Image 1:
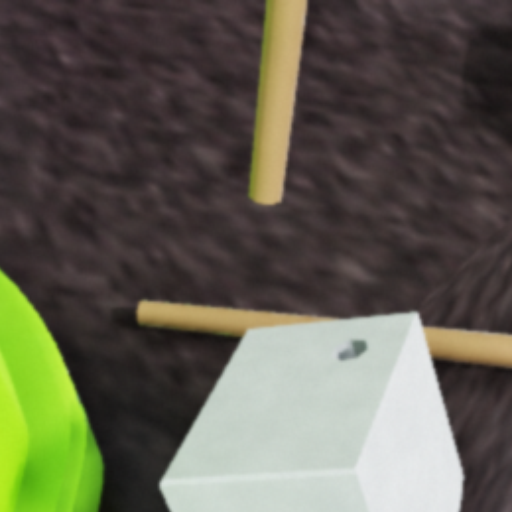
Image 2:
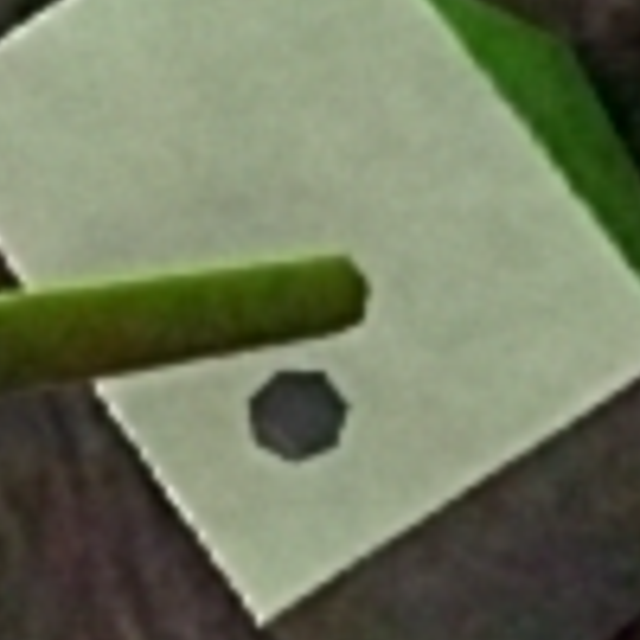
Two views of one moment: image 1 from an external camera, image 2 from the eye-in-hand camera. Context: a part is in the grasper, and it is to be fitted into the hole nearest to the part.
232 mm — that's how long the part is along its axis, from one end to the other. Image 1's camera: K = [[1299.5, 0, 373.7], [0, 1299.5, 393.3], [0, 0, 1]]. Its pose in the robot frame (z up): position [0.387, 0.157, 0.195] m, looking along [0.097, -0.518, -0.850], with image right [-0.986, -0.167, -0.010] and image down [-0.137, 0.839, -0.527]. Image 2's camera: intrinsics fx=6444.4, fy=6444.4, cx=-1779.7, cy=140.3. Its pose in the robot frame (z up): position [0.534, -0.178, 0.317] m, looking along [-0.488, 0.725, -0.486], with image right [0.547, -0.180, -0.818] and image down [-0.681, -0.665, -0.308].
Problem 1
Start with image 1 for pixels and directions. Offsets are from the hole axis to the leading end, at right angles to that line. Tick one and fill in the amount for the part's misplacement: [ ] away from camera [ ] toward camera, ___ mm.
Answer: Away from camera, 5 mm
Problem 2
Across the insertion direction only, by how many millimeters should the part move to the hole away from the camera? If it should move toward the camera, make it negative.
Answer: -5 mm
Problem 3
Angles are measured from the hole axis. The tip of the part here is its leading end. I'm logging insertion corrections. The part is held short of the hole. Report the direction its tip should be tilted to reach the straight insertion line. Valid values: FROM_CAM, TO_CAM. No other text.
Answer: TO_CAM
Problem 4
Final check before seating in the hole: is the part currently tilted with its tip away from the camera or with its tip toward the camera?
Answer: It is tilted with its tip 6° away from the camera.
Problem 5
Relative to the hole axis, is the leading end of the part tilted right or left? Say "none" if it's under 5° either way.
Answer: Left
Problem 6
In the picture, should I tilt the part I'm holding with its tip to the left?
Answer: No
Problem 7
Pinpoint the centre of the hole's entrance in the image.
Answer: [349, 349]
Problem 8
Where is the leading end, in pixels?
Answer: [265, 197]
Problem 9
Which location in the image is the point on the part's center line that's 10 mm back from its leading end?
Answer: [272, 129]
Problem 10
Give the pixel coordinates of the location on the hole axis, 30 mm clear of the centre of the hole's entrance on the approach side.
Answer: [290, 161]
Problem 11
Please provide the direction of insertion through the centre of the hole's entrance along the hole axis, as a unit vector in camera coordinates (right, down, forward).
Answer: [0.25, 0.81, 0.53]
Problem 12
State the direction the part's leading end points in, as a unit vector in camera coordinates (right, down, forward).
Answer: [-0.15, 0.82, 0.56]
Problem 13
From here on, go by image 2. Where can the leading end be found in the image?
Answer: [330, 293]
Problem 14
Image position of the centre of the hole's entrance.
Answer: [297, 415]
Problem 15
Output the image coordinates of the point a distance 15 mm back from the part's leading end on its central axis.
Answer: [190, 315]
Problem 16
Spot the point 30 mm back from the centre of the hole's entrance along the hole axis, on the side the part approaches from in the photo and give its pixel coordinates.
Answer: [177, 299]
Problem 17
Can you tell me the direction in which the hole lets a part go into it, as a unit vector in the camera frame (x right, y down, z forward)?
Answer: [0.48, 0.24, 0.84]
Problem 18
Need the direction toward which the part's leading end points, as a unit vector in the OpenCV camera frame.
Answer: [0.71, -0.06, 0.70]
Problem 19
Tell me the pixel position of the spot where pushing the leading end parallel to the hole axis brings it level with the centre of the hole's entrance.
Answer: [420, 387]
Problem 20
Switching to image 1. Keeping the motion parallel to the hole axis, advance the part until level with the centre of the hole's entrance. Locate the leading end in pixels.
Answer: [314, 343]
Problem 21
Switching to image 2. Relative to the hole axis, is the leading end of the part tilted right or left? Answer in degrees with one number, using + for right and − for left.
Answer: 18
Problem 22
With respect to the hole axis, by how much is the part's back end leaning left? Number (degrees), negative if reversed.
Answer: 18
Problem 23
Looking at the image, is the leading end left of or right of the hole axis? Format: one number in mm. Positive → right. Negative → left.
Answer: 7
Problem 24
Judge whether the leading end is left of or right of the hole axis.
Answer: Right
